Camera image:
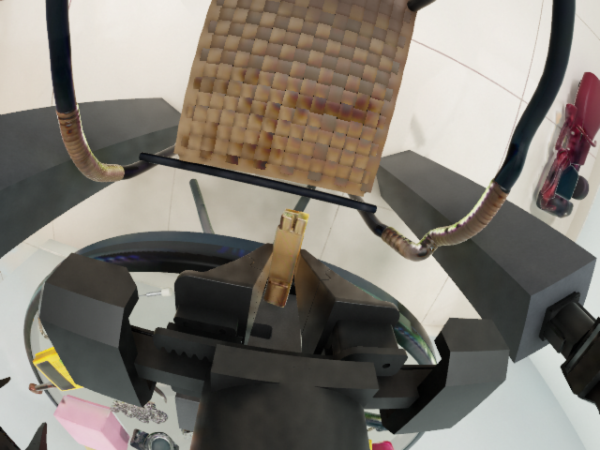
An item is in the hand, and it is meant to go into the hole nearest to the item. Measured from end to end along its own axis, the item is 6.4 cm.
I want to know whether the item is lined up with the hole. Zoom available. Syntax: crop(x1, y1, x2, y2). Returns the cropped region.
crop(180, 220, 340, 380)
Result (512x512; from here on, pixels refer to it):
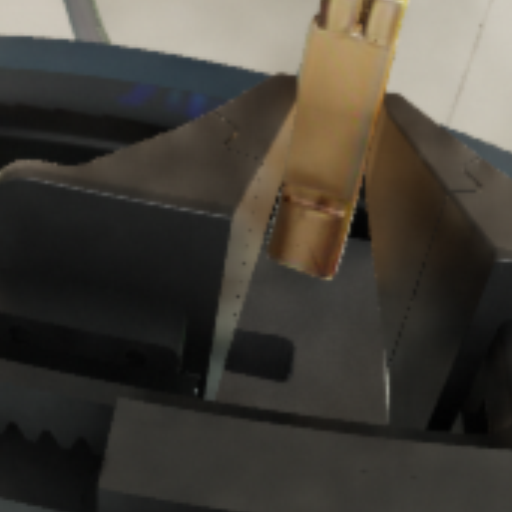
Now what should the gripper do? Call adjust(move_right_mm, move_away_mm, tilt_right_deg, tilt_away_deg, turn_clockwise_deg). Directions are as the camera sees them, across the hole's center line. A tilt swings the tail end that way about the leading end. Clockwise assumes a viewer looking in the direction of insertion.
adjust(-5.8, 1.7, 0, 5, 0)
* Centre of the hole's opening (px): [254, 354]
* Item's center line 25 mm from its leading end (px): [325, 162]
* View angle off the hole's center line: 46°
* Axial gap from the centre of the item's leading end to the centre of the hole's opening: 31.2 mm
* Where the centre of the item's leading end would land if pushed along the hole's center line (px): [278, 364]
